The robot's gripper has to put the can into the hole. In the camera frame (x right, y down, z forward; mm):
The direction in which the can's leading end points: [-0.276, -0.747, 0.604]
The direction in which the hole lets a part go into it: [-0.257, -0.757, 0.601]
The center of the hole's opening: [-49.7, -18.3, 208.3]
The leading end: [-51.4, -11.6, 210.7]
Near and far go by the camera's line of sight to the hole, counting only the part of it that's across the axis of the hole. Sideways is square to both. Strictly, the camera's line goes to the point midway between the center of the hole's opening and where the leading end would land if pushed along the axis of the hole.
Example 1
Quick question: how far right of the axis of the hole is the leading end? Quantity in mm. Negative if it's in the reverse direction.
-2.1
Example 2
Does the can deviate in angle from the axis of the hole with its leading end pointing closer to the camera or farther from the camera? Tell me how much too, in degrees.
farther, 1 deg
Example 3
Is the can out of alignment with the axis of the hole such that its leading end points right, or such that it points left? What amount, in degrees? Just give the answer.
left, 1 deg
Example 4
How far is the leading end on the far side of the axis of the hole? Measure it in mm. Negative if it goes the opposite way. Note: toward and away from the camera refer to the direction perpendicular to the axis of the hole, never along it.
6.2
